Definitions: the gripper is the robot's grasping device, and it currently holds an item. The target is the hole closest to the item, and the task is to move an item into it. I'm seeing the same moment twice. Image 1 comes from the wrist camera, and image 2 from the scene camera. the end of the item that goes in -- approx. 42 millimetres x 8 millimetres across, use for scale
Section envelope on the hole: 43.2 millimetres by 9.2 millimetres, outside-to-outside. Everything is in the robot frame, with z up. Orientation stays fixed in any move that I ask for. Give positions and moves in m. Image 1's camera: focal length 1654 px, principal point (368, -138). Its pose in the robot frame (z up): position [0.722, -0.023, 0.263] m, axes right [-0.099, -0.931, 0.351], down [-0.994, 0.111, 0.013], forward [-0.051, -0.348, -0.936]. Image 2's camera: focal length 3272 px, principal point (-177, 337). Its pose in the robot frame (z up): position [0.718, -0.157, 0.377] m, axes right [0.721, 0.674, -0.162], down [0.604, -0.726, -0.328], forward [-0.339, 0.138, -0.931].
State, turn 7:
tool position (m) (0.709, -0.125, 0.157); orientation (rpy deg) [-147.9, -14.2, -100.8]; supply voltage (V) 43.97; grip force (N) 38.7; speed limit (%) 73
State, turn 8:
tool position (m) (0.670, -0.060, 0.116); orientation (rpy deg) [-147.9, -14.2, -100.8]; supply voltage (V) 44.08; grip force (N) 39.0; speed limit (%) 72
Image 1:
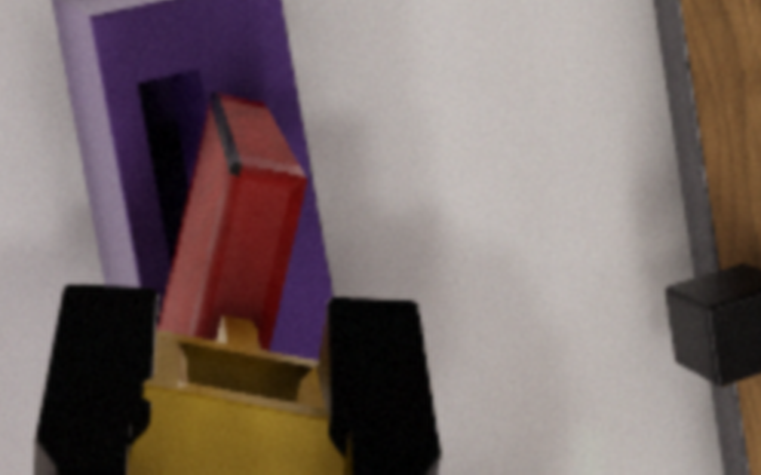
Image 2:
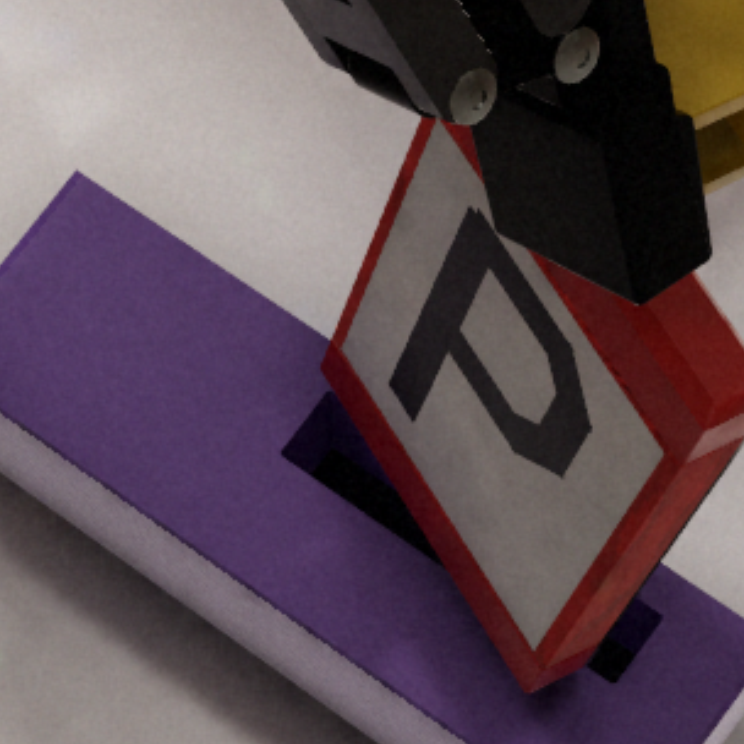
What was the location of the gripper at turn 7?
(0.709, -0.125, 0.157)
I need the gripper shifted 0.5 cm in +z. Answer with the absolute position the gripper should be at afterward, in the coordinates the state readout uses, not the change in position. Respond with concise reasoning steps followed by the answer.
Now at (0.670, -0.060, 0.116)
Move by (0.000, 0.000, 0.005)
x: 0.670 + 0.000 = 0.670
y: -0.060 + 0.000 = -0.060
z: 0.116 + 0.005 = 0.121
Answer: (0.670, -0.060, 0.121)
